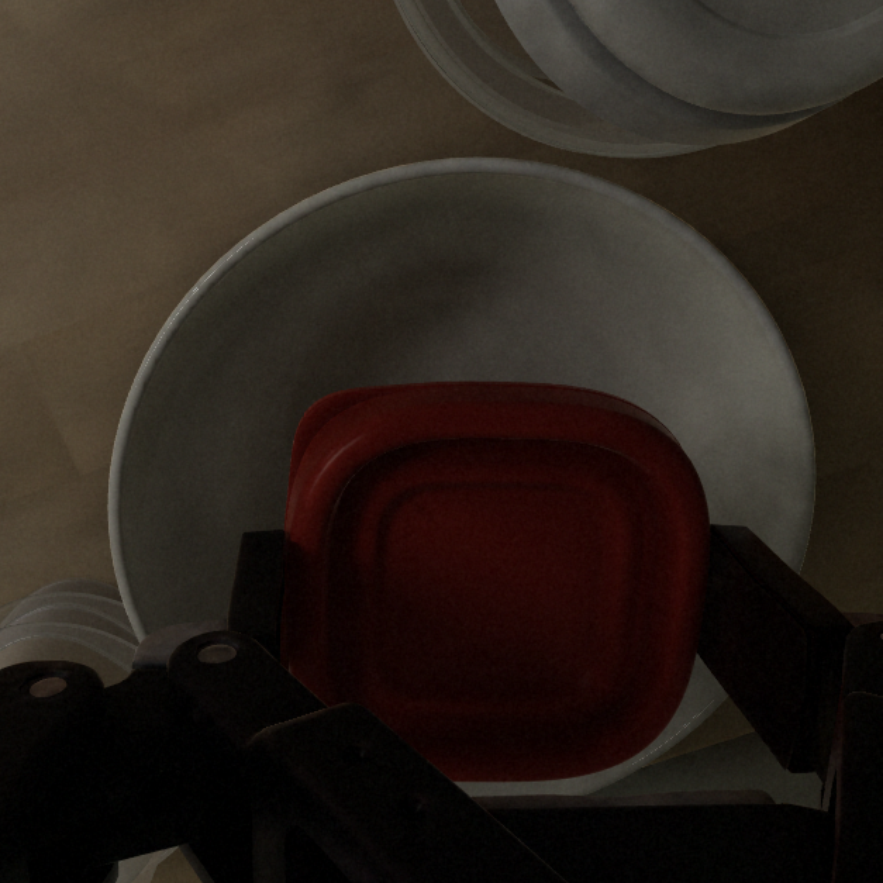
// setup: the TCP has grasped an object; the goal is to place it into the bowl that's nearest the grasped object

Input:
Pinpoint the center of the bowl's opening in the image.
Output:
(462, 527)
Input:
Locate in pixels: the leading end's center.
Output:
(480, 570)
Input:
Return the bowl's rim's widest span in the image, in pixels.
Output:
685
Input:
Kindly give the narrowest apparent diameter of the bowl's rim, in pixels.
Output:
631
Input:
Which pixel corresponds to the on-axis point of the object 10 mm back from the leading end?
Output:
(490, 597)
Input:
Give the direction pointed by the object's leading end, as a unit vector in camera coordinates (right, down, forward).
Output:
[-0.03, -0.31, 0.95]
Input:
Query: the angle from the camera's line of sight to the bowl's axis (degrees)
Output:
23
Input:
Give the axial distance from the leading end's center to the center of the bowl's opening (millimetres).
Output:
36.9
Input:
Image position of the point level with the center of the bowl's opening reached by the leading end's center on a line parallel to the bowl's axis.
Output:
(454, 496)
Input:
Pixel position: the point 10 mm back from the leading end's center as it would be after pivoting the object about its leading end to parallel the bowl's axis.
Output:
(489, 596)
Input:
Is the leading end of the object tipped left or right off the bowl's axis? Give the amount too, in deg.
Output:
1 degree left
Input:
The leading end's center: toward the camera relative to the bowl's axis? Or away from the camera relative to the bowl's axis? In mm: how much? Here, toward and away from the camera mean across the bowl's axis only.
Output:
7.2 mm toward
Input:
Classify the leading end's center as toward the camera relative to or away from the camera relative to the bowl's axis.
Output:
Toward
